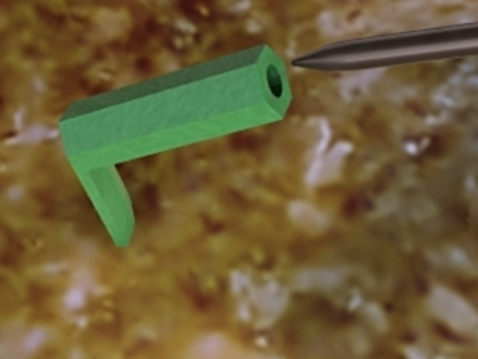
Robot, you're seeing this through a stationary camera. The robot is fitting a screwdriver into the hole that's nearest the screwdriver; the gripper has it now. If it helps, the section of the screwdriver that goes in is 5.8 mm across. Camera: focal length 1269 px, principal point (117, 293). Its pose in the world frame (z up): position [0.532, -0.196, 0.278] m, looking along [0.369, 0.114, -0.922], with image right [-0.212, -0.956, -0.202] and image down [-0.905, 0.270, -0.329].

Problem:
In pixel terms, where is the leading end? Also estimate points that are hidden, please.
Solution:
(292, 63)
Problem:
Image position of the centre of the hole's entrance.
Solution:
(274, 81)
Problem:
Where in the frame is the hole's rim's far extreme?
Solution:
(281, 79)
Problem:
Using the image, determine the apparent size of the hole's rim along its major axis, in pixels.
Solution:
34
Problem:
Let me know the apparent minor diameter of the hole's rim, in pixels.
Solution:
14
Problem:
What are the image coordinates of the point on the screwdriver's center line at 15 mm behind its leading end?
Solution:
(369, 52)
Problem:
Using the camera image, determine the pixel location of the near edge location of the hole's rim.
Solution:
(267, 83)
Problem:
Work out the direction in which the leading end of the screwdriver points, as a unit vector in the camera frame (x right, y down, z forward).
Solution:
[-0.87, 0.03, 0.50]
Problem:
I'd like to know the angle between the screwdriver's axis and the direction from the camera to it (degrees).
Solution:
68.6
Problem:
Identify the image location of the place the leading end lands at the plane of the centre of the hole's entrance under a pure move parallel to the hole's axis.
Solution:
(275, 68)
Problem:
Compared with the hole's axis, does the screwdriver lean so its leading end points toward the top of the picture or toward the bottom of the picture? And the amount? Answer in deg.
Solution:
8.1° up
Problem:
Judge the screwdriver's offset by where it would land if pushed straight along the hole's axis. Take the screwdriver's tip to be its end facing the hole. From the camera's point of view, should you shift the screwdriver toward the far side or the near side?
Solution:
The near side
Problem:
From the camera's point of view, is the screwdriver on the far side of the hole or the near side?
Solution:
The far side
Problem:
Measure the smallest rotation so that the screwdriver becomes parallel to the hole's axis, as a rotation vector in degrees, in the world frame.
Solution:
[-5, 4, 6]
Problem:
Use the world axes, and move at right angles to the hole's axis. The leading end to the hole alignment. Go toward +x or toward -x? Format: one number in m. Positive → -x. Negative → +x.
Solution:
0.0028
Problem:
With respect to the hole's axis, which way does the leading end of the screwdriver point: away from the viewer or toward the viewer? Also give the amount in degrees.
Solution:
1.5° toward
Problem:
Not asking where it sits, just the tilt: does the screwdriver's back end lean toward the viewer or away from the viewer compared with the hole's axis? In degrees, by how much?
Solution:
1.5° away
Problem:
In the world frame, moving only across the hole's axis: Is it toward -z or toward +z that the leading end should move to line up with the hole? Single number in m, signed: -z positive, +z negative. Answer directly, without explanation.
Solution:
-0.0003
